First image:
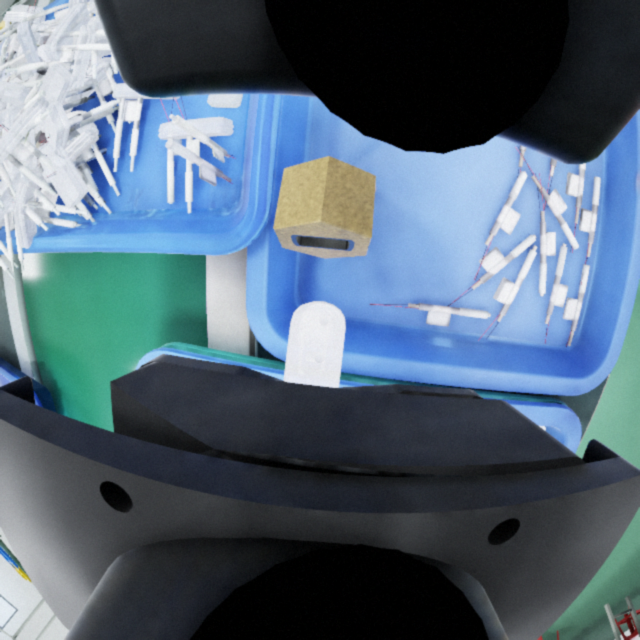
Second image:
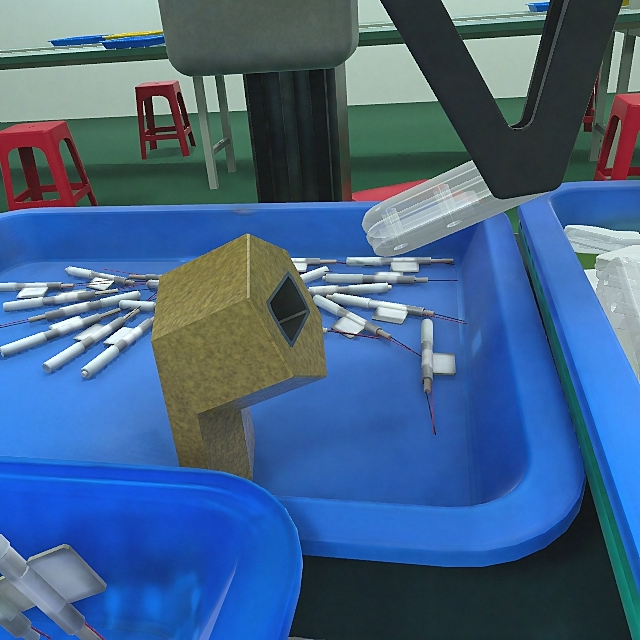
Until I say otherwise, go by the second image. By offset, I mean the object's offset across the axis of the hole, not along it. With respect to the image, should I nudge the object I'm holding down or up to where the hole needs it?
down
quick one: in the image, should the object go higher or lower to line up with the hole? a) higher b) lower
b
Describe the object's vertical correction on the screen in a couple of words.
Move it down
